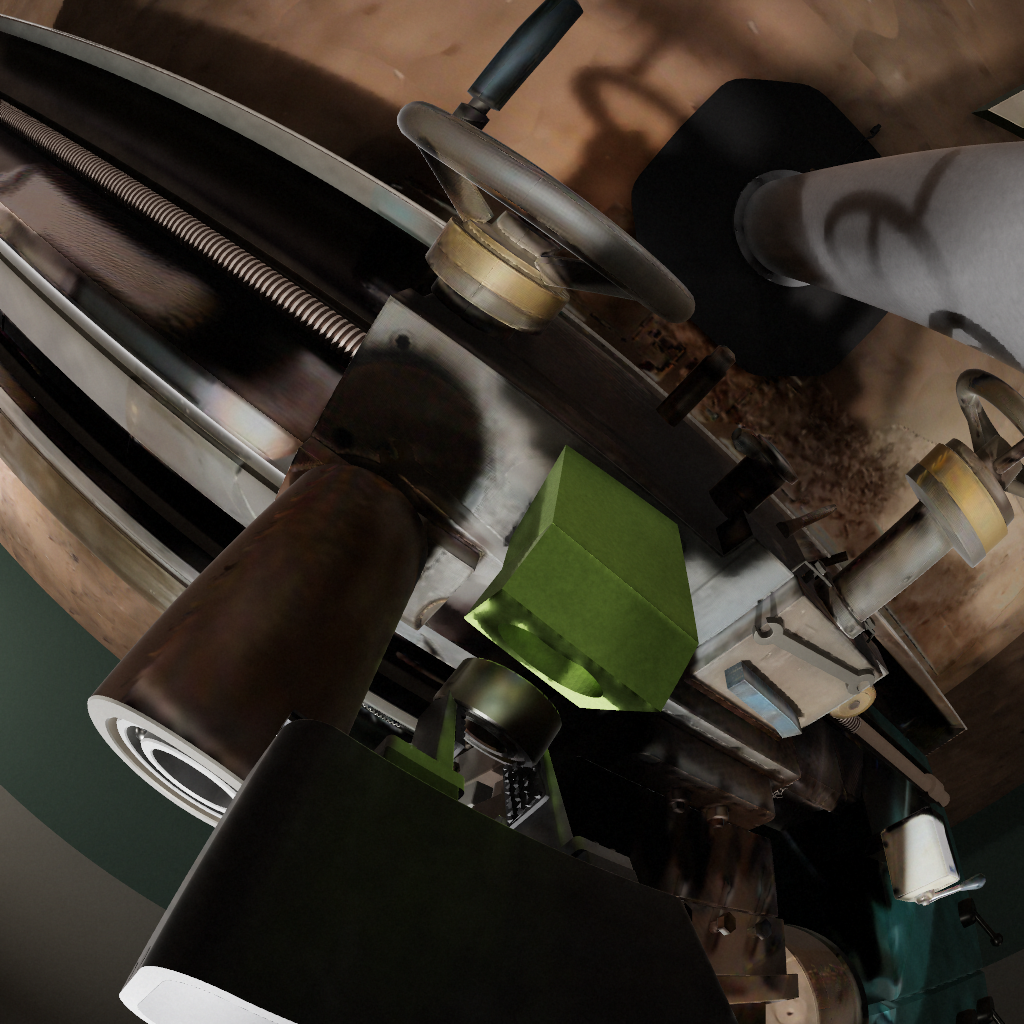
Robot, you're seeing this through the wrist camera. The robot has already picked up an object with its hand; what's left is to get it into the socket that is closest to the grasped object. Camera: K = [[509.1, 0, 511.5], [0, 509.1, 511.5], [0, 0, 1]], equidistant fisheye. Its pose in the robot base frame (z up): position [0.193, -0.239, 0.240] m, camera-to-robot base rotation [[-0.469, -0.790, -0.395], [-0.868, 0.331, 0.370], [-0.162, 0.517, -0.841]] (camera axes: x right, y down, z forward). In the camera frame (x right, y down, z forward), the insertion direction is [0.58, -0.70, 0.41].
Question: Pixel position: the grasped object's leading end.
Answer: [511, 695]
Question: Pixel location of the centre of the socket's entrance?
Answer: [549, 662]
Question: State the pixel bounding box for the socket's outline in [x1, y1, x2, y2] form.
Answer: [498, 623, 603, 697]
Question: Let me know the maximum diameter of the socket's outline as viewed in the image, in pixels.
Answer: 125
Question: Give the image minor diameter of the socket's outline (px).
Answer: 29
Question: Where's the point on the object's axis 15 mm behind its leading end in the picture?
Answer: [491, 722]
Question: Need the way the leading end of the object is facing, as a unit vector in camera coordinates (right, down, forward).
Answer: [0.54, -0.60, 0.59]
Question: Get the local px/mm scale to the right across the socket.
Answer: 2.3
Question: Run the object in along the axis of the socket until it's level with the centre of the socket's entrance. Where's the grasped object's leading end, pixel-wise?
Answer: [540, 654]
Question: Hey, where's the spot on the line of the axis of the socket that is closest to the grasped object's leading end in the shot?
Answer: [520, 703]
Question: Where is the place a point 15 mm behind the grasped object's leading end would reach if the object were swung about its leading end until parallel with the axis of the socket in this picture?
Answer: [490, 723]
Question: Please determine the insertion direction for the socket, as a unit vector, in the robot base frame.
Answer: [0.12, -0.58, -0.81]
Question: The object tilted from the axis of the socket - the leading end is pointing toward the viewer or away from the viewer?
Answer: away
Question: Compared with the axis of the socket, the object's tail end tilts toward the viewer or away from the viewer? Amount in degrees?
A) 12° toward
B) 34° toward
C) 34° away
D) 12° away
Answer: A
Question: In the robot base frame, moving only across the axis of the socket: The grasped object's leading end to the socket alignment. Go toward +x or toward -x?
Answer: -x
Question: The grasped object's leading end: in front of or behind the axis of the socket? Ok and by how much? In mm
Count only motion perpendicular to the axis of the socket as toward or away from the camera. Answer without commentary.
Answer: 3.6 mm in front
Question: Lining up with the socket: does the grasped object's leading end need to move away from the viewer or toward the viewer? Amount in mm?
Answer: 3.6 mm away
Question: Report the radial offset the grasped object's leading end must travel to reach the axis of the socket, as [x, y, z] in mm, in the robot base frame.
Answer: [-6.1, -1.1, -0.1]
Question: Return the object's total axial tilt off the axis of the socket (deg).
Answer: 12
